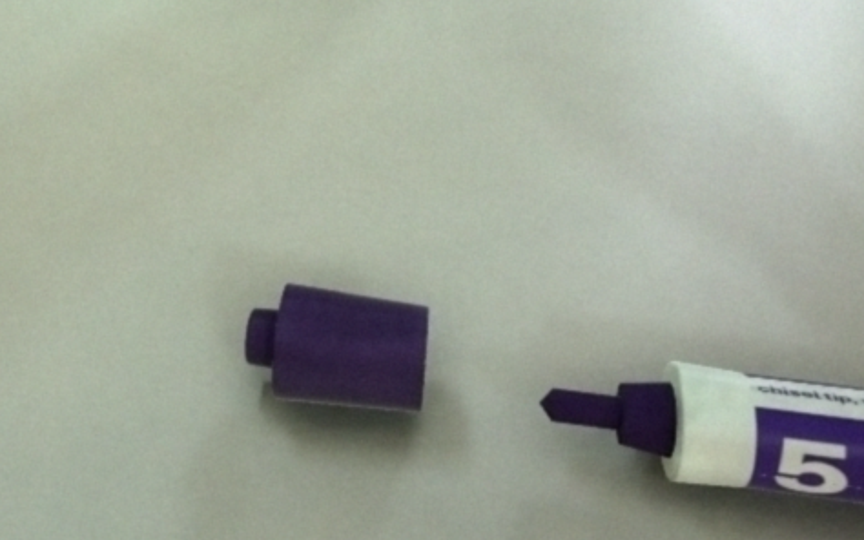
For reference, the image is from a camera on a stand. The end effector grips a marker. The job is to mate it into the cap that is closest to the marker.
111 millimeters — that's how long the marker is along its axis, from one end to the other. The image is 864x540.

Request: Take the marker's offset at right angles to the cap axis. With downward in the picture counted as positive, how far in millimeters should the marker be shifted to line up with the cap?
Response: -4 mm
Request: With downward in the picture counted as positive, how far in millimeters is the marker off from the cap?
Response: +4 mm
